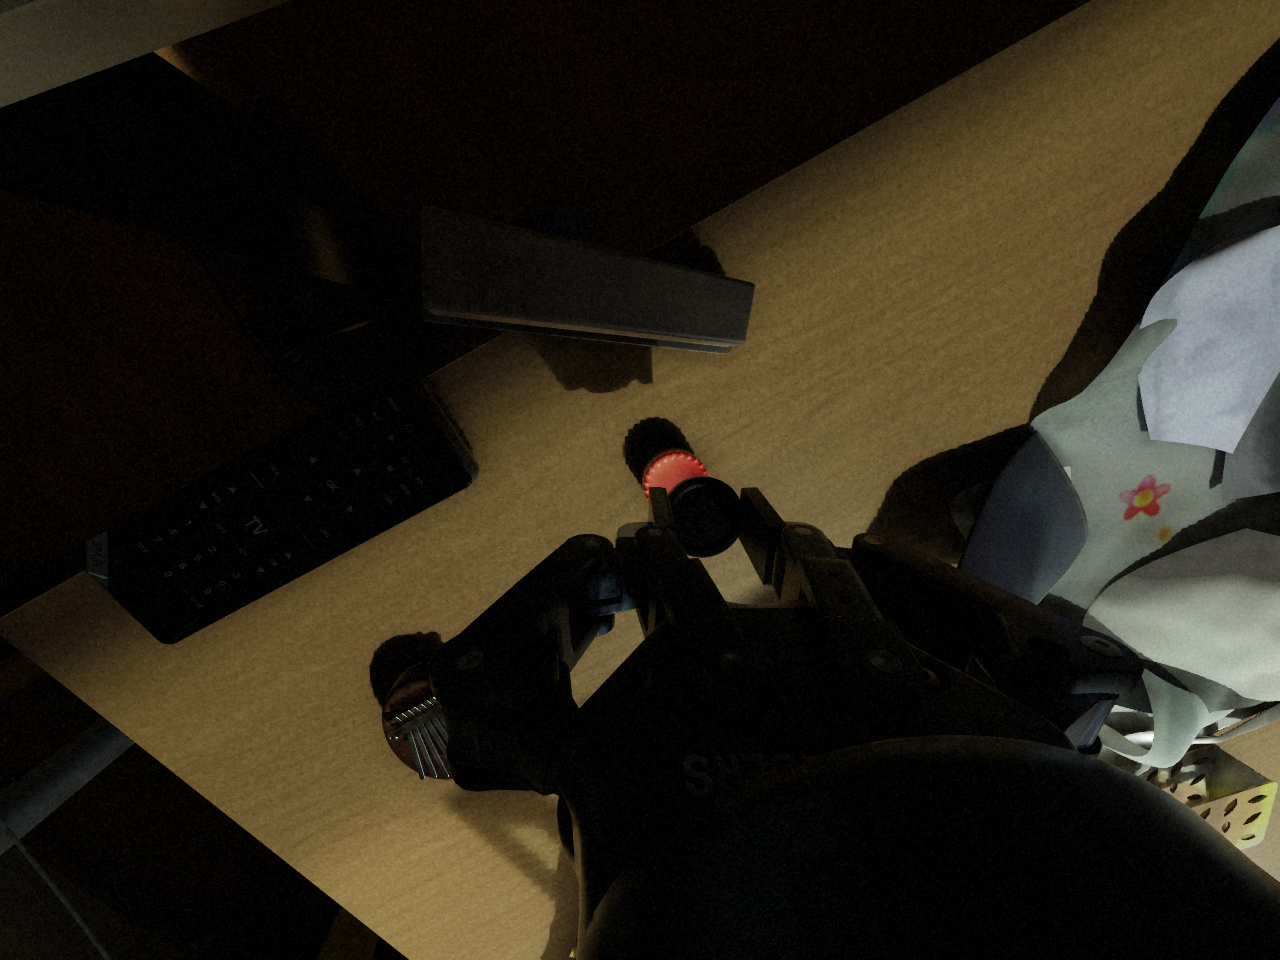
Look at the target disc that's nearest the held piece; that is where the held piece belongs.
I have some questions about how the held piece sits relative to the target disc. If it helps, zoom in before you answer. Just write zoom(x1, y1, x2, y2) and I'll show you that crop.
zoom(620, 410, 780, 570)
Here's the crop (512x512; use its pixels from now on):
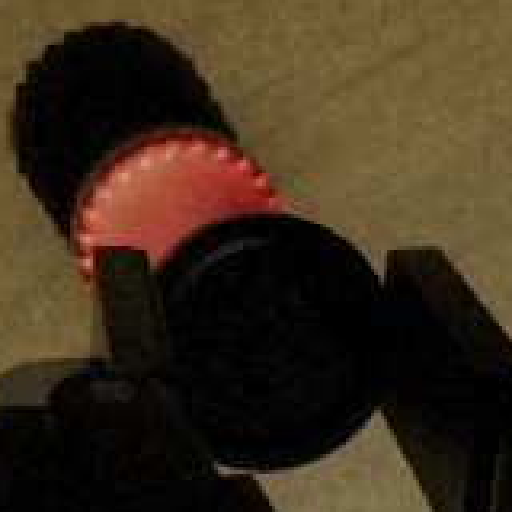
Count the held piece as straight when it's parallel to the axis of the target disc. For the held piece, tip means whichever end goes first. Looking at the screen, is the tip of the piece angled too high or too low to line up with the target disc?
Too low
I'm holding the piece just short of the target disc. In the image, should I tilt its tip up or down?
Up
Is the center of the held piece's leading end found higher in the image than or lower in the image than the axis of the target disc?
Lower
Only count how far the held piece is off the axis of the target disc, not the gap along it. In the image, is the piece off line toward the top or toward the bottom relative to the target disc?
Toward the bottom
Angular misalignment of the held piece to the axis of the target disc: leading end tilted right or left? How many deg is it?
Right, 3°
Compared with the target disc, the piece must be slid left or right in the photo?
Left
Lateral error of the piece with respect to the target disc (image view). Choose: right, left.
Right
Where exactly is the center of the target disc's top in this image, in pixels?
(181, 239)
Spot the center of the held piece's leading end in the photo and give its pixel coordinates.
(257, 336)
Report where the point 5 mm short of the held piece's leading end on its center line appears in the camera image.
(265, 342)
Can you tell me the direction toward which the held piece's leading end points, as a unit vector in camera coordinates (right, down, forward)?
[-0.04, -0.06, 1.00]
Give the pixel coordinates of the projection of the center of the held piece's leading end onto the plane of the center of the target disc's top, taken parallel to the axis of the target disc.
(203, 254)
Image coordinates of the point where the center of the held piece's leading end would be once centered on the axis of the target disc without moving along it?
(231, 320)
